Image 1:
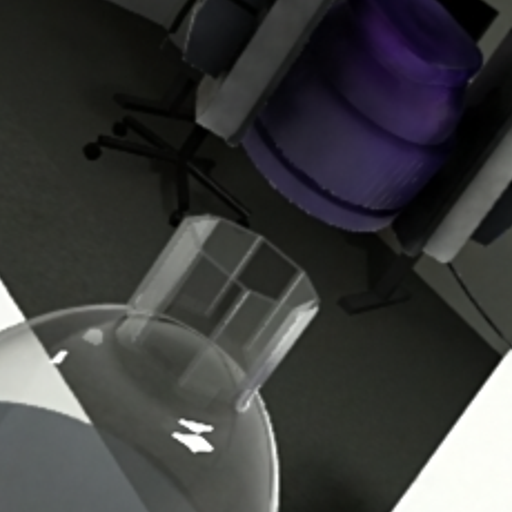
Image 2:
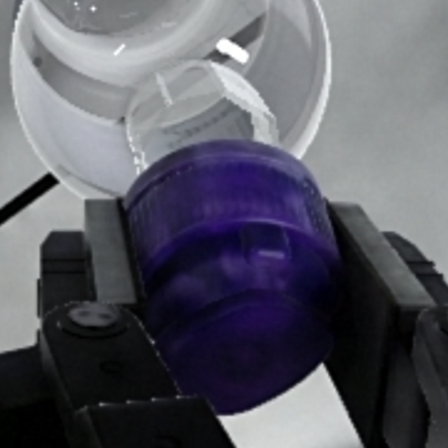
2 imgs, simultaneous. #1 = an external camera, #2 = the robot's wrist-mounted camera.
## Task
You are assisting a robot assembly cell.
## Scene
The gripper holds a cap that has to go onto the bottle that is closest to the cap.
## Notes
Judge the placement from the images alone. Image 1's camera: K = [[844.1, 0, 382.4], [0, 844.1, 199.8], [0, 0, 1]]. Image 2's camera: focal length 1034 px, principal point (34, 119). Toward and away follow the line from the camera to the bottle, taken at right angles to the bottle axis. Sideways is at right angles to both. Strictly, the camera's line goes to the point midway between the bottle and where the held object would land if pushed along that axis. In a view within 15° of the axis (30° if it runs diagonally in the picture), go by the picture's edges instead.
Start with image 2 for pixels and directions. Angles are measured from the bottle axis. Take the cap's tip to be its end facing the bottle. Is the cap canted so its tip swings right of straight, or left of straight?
Right
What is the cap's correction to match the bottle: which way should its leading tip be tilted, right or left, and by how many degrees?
Left, 8 degrees
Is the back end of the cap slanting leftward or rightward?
It slants leftward.
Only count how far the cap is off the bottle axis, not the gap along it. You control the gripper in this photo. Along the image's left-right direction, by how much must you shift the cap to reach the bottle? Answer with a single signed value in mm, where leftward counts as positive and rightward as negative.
-2 mm
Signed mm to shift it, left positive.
-2 mm
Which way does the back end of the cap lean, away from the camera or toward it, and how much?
Away from the camera, 17 degrees.
